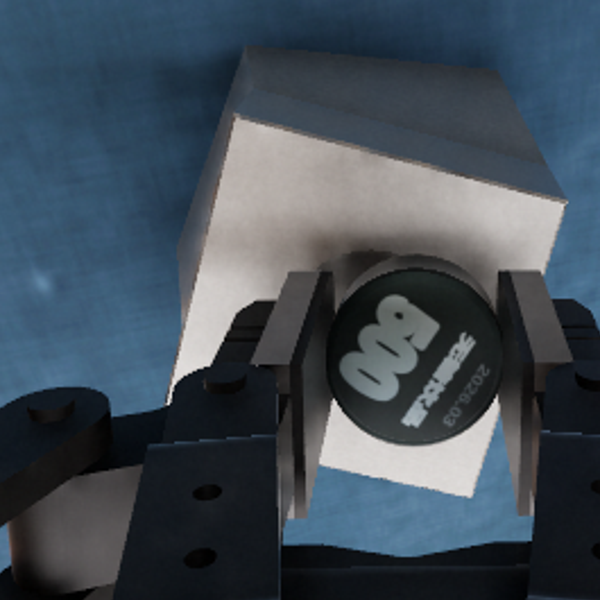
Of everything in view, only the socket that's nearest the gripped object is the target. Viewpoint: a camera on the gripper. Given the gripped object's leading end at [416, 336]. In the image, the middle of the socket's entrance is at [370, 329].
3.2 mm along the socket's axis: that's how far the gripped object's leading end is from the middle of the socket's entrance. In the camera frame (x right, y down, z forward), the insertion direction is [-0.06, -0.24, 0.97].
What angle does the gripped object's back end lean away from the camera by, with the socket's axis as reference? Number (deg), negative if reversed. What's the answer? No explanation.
-11
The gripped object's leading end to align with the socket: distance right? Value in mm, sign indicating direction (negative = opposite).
-7.8
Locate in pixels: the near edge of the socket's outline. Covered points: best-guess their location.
[371, 250]
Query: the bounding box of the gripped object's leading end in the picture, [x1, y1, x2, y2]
[333, 254, 498, 417]
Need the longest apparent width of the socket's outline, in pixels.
169 px
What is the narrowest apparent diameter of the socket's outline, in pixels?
155 px
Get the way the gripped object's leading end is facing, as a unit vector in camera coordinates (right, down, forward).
[-0.04, -0.05, 1.00]
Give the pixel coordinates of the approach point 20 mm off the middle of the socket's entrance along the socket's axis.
[366, 384]
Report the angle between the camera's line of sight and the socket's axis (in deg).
24°
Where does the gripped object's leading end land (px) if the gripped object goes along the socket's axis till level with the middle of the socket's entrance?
[415, 328]
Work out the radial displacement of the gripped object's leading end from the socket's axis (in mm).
7.8 mm
